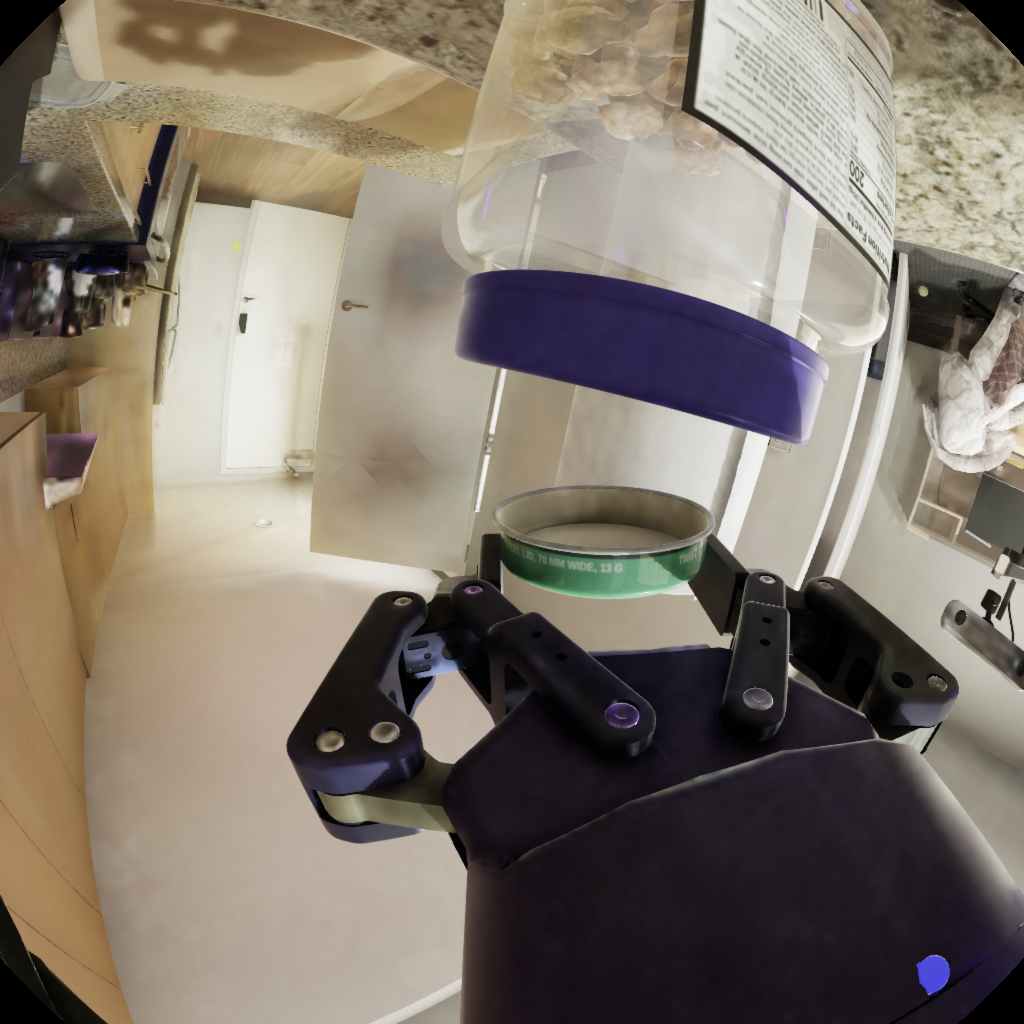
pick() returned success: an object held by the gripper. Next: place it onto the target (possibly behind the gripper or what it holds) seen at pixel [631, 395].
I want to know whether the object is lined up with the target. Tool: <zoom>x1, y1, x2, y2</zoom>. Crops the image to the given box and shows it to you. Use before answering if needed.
<zoom>380, 200, 940, 760</zoom>
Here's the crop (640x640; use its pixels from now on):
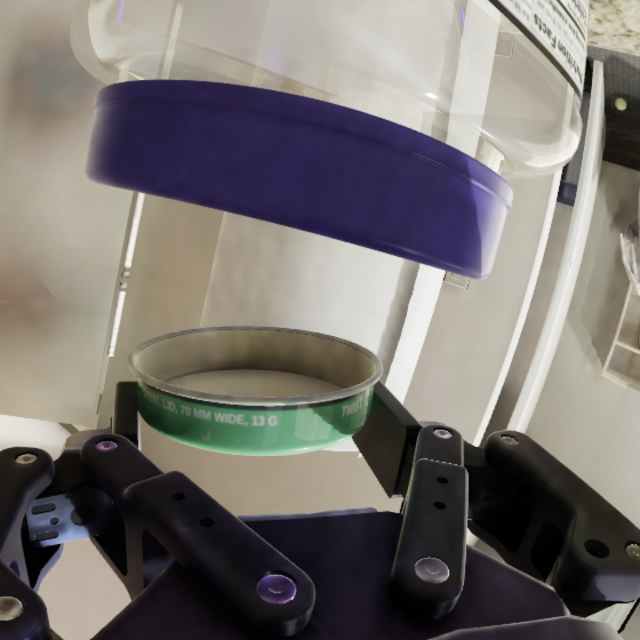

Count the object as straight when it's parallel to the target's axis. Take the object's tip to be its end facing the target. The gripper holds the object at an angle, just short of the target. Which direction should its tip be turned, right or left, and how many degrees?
Right, 13 degrees

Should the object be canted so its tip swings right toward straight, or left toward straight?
Right

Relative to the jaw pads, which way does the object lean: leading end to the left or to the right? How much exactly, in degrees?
1° left

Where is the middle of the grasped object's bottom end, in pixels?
[255, 353]

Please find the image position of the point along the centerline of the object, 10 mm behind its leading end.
[254, 386]

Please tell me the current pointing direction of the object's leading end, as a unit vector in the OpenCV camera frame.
[-0.02, -0.96, -0.28]

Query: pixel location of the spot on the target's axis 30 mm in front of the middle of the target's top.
[262, 324]

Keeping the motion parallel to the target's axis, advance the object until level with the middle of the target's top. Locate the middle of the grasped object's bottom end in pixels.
[288, 223]
